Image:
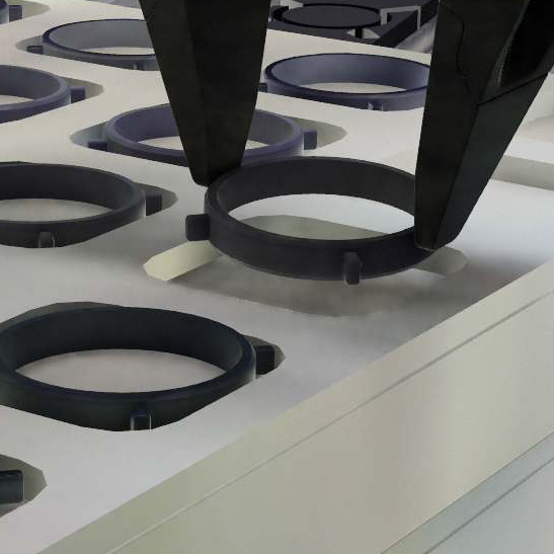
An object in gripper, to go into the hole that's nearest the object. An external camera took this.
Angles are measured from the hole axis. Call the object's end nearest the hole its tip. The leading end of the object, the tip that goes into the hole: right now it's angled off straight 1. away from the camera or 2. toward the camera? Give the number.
1
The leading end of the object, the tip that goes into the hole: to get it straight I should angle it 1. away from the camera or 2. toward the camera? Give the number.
2
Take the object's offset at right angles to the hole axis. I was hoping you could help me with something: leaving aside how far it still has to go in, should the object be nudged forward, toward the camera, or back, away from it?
forward
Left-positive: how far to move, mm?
2.8 mm
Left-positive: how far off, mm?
-2.8 mm
